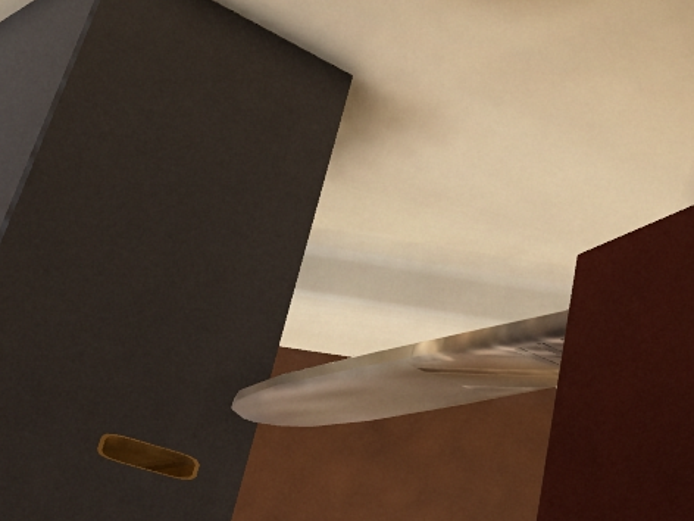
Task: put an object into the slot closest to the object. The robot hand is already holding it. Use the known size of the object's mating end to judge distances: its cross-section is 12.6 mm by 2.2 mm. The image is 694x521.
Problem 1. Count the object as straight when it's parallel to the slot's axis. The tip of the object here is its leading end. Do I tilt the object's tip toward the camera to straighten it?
Yes.
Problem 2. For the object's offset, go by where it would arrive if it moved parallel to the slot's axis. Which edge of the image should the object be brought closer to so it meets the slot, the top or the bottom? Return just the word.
bottom
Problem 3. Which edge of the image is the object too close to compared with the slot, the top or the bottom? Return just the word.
top
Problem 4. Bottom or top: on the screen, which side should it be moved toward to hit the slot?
bottom
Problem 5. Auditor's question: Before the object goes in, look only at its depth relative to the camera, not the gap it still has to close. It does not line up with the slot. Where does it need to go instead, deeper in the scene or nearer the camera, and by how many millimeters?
Deeper in the scene, 4 mm
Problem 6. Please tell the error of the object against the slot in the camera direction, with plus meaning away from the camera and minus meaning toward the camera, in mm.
-4 mm
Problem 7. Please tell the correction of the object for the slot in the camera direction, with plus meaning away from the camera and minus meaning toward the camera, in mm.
+4 mm
